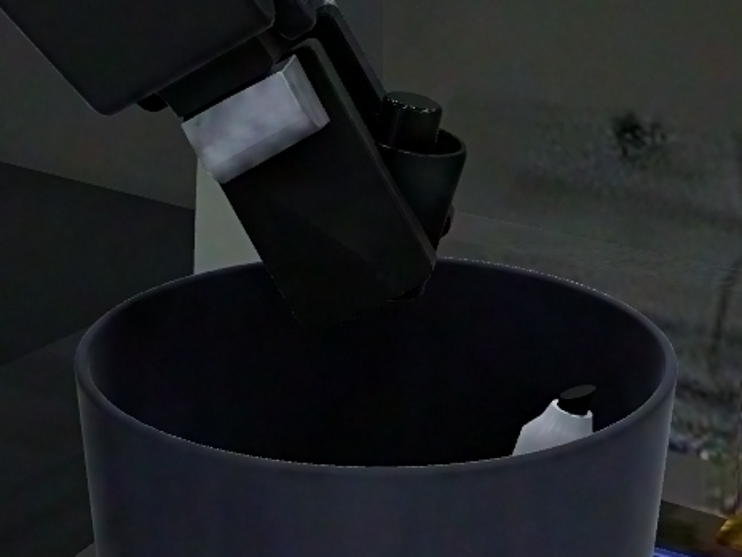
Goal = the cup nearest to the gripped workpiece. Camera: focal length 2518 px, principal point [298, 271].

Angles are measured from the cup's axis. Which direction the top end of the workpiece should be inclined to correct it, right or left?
It should be inclined to the left.
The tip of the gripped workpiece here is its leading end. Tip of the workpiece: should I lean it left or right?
Right.
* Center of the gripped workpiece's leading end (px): [370, 280]
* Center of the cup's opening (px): [375, 349]
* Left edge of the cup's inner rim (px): [88, 347]
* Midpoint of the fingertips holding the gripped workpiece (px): [382, 274]
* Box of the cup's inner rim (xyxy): [88, 256, 663, 465]
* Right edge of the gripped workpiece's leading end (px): [423, 292]
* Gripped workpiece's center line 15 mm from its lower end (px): [393, 185]
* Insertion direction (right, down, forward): [0.00, 0.94, 0.33]
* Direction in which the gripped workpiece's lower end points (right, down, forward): [-0.21, 0.92, 0.33]
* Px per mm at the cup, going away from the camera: 2.4
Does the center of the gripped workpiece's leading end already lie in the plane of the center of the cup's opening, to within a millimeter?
No
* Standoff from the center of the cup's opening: 10.7 mm
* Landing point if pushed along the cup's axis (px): [369, 349]
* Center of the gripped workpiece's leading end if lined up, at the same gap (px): [375, 281]
